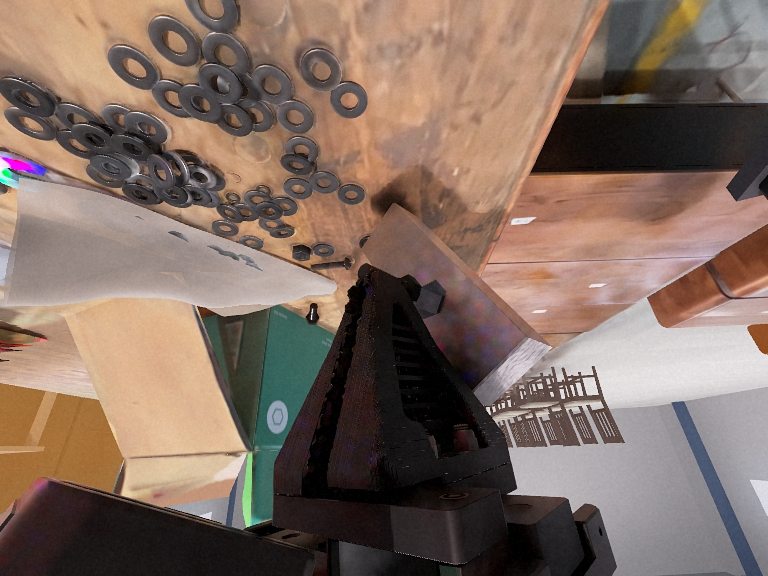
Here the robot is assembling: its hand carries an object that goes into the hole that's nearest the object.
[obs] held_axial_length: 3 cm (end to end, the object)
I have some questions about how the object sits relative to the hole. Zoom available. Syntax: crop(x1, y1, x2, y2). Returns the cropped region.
crop(340, 240, 470, 370)
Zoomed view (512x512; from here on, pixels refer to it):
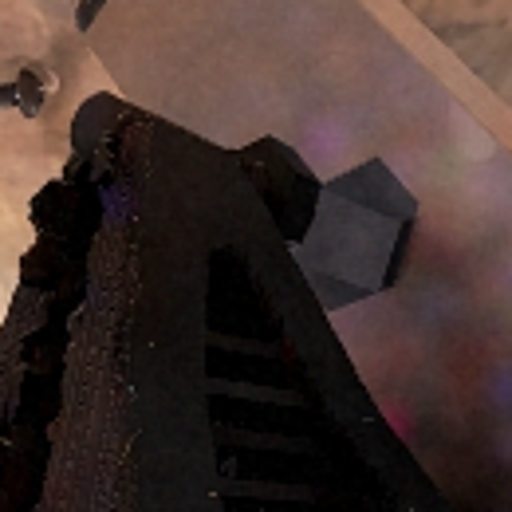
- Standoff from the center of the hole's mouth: 12 mm
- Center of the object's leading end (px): (278, 208)

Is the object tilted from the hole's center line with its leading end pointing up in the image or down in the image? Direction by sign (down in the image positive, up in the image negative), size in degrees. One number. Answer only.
2

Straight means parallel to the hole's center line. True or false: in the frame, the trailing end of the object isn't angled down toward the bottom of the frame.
True

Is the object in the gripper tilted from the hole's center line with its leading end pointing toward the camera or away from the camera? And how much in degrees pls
0°
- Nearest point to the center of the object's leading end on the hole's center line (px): (290, 209)
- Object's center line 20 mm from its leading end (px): (158, 154)

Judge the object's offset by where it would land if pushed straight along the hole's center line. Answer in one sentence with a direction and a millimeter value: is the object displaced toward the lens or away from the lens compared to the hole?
It is displaced 2 mm away from the lens.

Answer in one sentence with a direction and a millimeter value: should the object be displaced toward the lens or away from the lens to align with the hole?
It should be displaced 2 mm toward the lens.
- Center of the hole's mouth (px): (353, 234)
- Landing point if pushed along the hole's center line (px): (340, 233)
